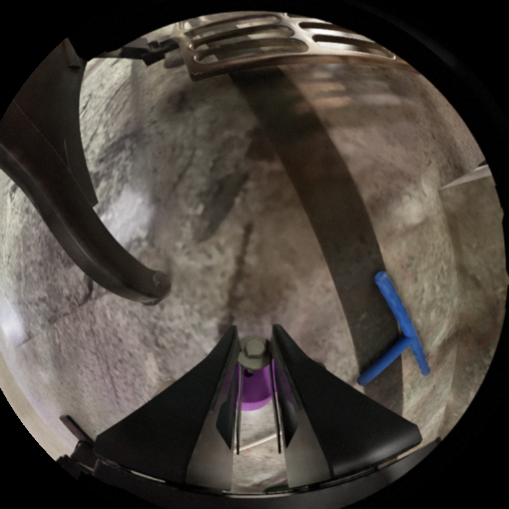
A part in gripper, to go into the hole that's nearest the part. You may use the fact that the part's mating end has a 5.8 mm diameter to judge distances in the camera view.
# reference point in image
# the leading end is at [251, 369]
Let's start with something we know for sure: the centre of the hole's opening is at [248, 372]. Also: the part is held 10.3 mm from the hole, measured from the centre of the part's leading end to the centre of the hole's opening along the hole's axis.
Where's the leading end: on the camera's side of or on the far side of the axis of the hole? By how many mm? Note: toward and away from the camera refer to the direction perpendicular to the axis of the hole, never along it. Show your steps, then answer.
Leading end at [251, 369], hole at [248, 372]
Gap along the axis ≈ 10.3 mm
Pushed straight in, it lands at [250, 375]
Its miss has a component of 2.5 px towards the camera
Scale that way ≈ 1.42 px/mm
Offset = 2.5 / 1.42 = 1.8 mm
So: camera's side, 1.8 mm
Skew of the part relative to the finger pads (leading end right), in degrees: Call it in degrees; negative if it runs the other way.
-5
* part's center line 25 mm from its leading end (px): [254, 348]
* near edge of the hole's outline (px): [247, 377]
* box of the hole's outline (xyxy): [243, 367, 253, 377]
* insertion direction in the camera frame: [-0.07, 0.83, 0.56]
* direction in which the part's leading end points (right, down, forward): [-0.07, 0.84, 0.54]
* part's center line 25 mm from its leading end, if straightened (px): [254, 349]
